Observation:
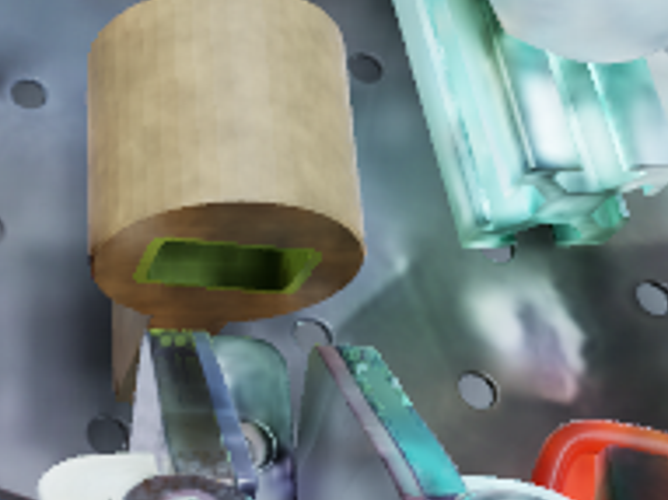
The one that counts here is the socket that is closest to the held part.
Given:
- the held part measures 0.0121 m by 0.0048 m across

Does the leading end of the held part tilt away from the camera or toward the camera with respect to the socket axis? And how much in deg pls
6 degrees toward
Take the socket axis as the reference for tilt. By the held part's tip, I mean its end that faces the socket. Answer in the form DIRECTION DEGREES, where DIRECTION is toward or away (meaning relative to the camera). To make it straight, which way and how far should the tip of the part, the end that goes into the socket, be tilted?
away 6
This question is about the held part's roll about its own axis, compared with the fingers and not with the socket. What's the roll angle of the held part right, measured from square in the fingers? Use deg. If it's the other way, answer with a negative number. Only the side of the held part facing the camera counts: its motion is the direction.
9
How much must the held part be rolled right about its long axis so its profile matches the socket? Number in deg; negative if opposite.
-2
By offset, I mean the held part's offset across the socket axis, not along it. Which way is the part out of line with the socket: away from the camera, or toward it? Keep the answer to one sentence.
It is out of line away from the camera.
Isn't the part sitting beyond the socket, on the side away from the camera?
Yes
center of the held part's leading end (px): [230, 341]
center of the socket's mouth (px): [226, 266]
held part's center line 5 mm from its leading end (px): [233, 382]
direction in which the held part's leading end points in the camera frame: [0.00, -0.93, 0.37]
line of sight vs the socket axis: 63 degrees
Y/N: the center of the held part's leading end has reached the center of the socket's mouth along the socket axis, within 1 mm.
no
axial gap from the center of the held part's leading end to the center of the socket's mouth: 8.5 mm
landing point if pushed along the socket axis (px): [226, 275]
